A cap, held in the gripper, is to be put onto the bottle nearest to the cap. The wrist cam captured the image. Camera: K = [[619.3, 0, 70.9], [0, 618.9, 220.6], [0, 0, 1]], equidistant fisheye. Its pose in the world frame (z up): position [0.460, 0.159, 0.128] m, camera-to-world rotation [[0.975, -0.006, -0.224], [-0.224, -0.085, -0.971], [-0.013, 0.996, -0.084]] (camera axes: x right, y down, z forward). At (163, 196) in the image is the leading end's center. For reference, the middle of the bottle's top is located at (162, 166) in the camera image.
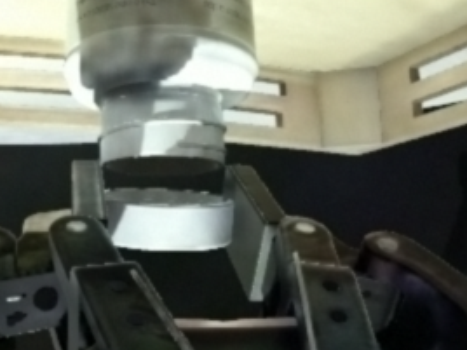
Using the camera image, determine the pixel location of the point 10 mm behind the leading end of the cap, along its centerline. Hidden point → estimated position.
(161, 231)

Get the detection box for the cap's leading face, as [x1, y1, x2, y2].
[90, 188, 235, 205]

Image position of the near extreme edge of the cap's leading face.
(162, 205)

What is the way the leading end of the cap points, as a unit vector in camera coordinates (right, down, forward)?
[0.02, -0.99, -0.16]

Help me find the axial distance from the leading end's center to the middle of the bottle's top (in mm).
8.5

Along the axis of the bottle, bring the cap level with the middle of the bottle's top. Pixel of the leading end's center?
(162, 165)

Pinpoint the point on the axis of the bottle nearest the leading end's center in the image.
(162, 196)

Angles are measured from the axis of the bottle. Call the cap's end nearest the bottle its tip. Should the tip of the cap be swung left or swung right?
It should be swung left.

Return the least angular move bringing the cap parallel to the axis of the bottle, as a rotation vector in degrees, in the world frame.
[-13, 4, 0]

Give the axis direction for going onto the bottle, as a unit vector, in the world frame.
[0.00, 0.00, -1.00]

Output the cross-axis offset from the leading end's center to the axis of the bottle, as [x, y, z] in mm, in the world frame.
[-0.2, -1.8, 0.0]

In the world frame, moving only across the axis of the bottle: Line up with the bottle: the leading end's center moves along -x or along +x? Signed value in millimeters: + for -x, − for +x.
0.2

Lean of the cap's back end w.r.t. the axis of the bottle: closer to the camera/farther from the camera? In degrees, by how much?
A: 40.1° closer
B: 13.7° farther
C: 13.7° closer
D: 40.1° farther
B

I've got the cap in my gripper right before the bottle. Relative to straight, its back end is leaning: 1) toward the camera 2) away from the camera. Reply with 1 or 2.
2

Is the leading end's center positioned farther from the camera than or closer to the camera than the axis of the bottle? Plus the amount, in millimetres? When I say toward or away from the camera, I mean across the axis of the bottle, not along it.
Unclear from this view: somewhere between 4.0 mm closer and 8.0 mm farther. A closer look or another angle would help.
